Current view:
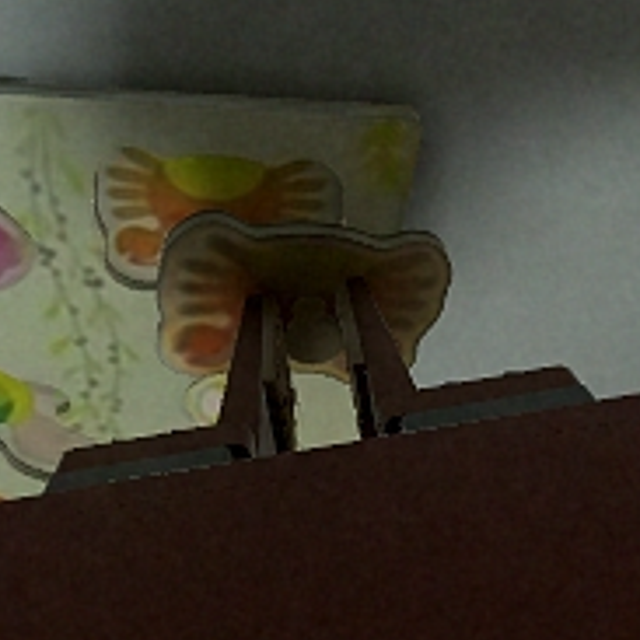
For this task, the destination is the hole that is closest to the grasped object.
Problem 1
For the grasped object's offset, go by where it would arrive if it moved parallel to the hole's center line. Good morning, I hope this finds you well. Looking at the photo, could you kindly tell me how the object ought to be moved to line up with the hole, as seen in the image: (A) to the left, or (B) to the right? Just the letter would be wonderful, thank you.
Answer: A
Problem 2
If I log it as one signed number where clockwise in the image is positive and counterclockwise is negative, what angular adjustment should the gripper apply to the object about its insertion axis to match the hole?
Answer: -6°
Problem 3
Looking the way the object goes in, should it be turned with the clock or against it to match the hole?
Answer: Against it
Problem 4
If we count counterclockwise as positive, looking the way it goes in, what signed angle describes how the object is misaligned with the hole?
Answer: -6°
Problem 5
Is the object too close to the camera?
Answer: Yes.
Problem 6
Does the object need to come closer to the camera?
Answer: No.
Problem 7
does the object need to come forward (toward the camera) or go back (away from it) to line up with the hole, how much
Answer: back, 7.9 mm
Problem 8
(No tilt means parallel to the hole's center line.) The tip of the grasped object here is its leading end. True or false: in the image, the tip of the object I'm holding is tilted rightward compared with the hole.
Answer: False
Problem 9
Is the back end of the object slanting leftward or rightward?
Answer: It slants rightward.
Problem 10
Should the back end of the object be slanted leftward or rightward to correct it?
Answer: It should be slanted leftward.
